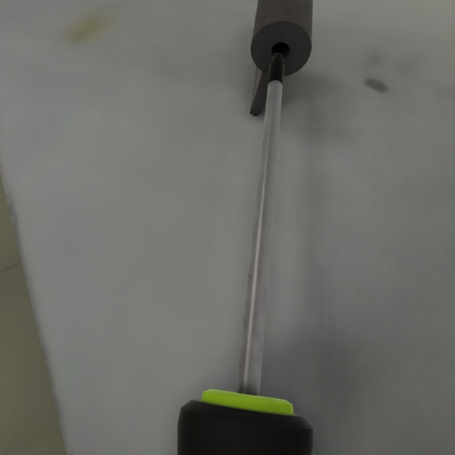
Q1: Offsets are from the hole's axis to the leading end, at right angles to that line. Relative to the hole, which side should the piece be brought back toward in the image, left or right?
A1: Right
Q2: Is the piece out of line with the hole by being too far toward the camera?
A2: Yes
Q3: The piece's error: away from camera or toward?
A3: Toward the camera.
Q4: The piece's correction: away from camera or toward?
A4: Away from the camera.
